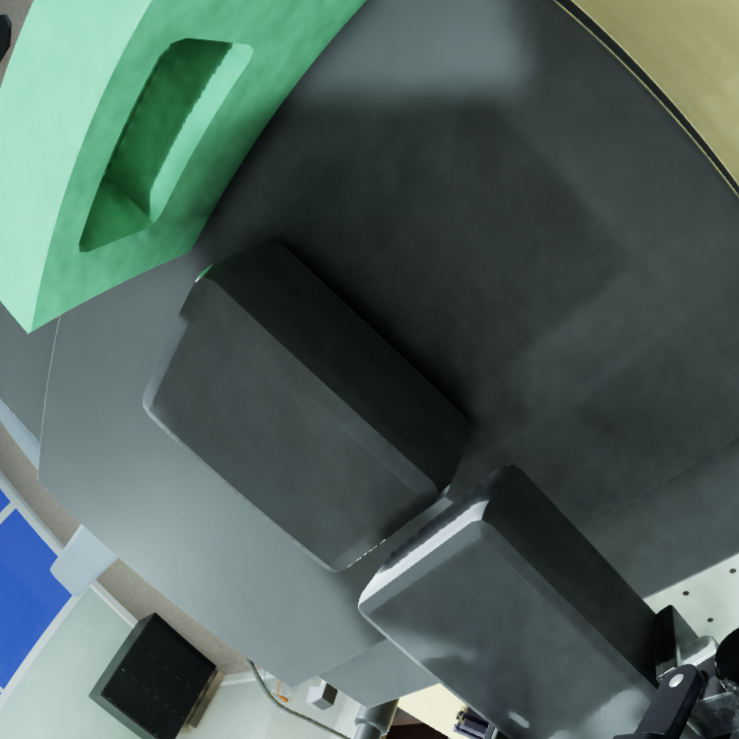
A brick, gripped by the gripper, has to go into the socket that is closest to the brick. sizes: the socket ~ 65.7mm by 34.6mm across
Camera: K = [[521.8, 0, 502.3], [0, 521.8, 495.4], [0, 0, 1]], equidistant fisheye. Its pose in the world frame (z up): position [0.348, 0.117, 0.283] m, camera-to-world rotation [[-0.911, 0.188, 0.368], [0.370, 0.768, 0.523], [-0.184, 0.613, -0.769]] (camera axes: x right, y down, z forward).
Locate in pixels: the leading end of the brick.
[425, 534]
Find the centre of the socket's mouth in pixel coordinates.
[158, 147]
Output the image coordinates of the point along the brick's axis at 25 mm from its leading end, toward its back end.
[482, 589]
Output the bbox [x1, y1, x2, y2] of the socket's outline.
[74, 36, 260, 258]
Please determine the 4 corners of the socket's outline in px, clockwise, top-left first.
[170, 36], [260, 46], [155, 225], [74, 258]
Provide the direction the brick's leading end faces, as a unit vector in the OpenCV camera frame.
[-0.68, -0.70, -0.20]
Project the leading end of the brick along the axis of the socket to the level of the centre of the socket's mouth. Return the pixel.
[114, 246]
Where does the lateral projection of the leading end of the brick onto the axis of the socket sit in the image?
[508, 476]
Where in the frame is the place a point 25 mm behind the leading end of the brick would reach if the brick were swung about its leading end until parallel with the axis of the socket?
[483, 582]
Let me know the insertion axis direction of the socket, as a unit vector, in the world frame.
[0.37, -0.93, 0.00]
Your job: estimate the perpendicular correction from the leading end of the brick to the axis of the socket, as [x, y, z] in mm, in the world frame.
[-32.7, -13.2, -0.8]
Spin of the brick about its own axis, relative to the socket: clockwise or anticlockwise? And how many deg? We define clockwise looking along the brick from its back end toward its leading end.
1 degree clockwise
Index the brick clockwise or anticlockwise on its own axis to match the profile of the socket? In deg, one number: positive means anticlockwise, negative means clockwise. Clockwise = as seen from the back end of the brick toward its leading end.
+1
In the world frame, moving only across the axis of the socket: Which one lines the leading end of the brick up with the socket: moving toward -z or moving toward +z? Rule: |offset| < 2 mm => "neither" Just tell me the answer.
neither
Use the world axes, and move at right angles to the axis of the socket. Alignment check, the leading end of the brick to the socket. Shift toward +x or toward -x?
-x
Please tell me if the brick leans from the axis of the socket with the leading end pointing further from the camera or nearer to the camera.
Further
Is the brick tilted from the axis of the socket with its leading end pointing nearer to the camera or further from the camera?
Further
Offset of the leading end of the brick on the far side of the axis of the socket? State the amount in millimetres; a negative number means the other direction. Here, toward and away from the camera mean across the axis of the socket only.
+22
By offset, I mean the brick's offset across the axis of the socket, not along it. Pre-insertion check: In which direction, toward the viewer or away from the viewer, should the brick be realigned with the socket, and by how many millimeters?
Toward the viewer, 22 mm
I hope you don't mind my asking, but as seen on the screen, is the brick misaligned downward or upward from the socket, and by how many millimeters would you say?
Downward, 28 mm
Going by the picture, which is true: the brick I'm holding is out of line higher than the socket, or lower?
lower
